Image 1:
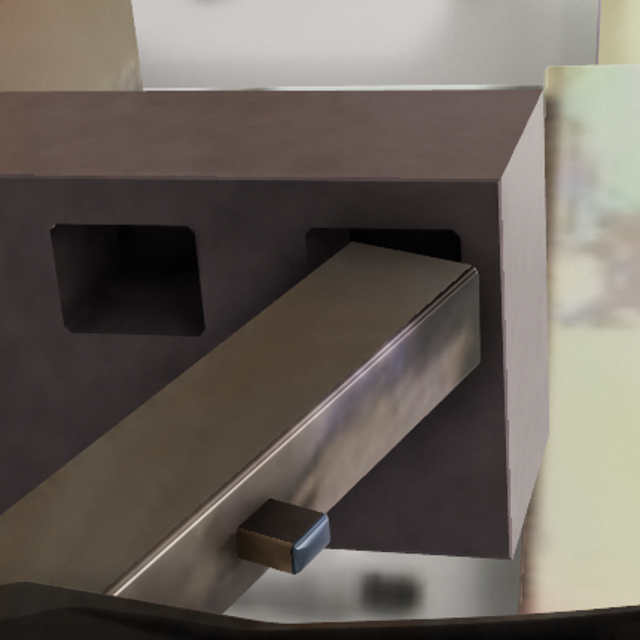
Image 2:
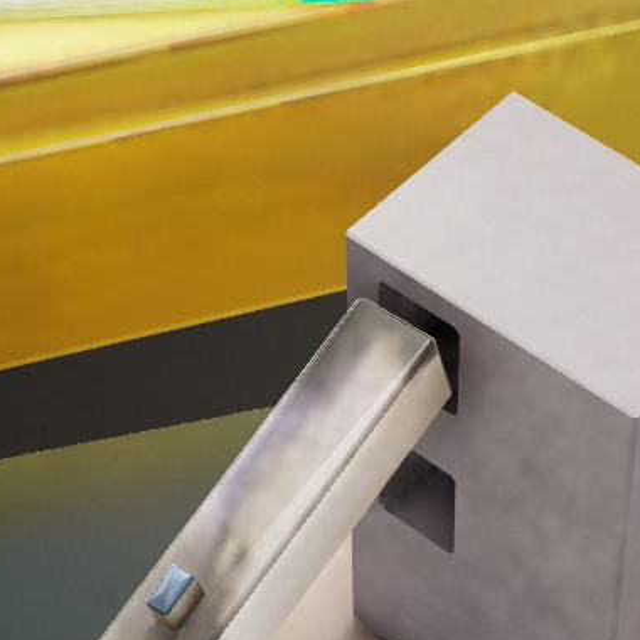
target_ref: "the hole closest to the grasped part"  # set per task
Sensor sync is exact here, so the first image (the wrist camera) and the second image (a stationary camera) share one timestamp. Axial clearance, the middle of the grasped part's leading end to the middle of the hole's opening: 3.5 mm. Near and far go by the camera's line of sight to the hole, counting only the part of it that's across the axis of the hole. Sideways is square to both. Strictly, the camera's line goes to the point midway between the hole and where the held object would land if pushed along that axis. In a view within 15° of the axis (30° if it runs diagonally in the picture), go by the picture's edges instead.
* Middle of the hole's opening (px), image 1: [384, 286]
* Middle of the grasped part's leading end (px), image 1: [416, 301]
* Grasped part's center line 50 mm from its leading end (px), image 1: [222, 470]
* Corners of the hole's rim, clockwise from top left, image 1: [304, 227], [460, 229], [464, 344], [313, 340]
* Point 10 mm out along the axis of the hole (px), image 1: [370, 313]
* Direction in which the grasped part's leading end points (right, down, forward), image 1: [0.51, -0.47, 0.72]
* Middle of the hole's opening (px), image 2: [418, 349]
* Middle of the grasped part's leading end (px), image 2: [408, 343]
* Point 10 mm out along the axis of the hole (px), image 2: [379, 384]
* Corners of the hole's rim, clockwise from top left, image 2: [378, 278], [459, 330], [457, 418], [378, 366]
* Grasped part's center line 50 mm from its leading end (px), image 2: [228, 583]
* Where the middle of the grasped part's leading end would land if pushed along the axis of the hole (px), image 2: [421, 330]
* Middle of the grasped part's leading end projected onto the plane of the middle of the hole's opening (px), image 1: [421, 292]
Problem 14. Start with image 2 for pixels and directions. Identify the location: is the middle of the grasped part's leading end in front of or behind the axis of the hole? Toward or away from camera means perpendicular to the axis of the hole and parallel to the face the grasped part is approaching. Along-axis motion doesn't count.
In front
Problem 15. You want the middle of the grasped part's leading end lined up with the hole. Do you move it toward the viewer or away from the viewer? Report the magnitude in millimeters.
Away, 5.0 mm
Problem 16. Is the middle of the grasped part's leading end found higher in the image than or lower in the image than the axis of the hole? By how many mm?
Higher, 1.9 mm
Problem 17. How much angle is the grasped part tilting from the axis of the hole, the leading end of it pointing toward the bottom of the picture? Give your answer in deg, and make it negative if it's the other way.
-11
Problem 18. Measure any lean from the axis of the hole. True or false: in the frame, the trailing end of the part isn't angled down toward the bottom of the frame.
False
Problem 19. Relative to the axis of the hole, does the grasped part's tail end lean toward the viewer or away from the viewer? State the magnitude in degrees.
Away, 14°
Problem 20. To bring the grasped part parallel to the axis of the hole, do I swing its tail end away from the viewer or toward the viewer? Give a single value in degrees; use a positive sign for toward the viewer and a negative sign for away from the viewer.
14
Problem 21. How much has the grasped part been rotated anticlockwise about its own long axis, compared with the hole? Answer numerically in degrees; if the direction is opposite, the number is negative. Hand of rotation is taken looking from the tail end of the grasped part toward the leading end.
-2
